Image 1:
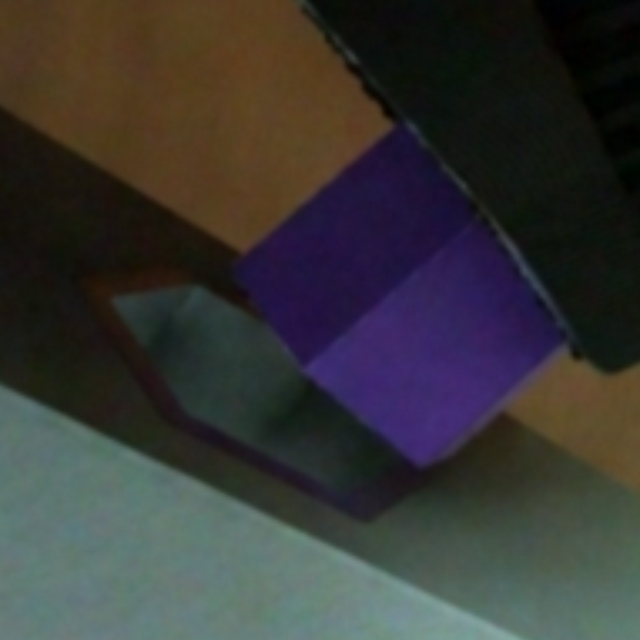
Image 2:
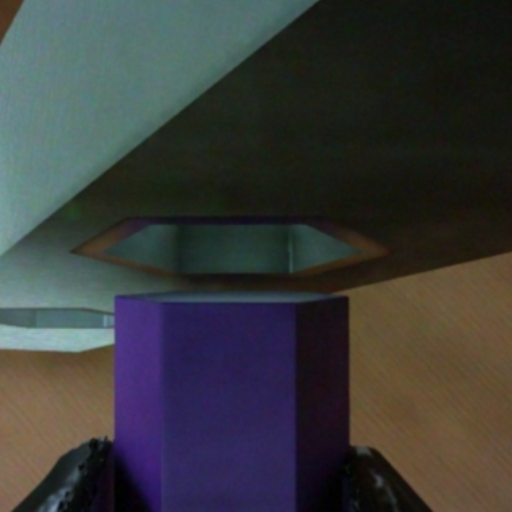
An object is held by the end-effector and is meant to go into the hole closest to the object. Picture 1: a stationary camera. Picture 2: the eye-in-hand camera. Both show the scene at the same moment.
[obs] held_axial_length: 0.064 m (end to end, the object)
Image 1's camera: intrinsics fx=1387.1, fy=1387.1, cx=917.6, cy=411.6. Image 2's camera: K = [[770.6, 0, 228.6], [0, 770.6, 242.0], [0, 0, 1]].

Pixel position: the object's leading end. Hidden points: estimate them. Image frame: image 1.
(345, 368)
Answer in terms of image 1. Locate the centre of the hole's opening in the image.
(267, 385)
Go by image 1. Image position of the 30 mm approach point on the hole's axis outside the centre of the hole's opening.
(472, 145)
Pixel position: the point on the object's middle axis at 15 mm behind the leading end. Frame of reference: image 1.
(462, 266)
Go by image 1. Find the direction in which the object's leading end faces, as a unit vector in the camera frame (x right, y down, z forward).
[-0.74, 0.67, -0.08]
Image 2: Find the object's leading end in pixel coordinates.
(231, 295)
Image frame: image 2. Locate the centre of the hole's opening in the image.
(231, 252)
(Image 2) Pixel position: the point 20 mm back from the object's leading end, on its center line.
(231, 460)
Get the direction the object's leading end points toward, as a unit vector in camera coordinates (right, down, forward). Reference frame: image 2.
[0.00, -1.00, 0.01]
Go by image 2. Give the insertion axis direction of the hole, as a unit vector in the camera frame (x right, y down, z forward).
[0.00, -0.98, 0.22]
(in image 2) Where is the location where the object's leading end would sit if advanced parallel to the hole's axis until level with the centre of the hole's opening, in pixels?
(231, 263)
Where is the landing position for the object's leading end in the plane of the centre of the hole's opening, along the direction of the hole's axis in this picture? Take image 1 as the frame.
(319, 399)
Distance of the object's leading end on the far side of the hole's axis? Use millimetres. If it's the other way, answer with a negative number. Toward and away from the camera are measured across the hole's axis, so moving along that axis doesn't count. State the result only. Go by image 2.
6
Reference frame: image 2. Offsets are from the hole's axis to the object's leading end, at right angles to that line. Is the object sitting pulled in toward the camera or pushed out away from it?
Pushed out away from the camera, 6 mm.
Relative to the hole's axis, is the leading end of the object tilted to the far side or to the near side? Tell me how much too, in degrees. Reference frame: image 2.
Near side, 12 degrees
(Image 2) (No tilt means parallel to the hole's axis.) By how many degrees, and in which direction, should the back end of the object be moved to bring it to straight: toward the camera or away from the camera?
12°, toward the camera
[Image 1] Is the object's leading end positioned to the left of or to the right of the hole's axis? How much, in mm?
Right, 4 mm
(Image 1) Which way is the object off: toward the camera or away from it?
Away from the camera, 5 mm.
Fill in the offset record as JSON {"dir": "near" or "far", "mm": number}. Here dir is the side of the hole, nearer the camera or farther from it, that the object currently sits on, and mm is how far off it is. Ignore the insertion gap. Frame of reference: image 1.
{"dir": "far", "mm": 5}
